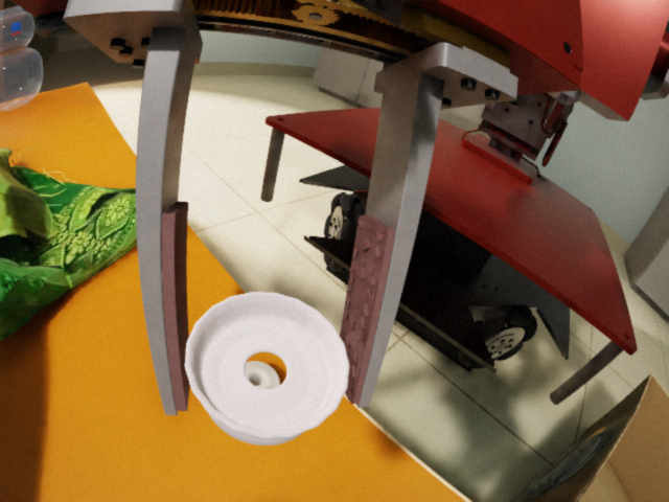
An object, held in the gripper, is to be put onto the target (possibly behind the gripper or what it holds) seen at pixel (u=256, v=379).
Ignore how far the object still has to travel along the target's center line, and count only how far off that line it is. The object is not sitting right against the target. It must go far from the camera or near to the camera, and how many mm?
Far from the camera, by 3 mm.
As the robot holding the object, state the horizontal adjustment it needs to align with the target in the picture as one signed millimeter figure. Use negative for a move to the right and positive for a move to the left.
+2 mm
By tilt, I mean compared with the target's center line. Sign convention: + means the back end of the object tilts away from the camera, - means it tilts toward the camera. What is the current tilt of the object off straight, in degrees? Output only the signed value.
-3
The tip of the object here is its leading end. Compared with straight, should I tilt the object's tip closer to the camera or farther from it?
Closer to the camera.
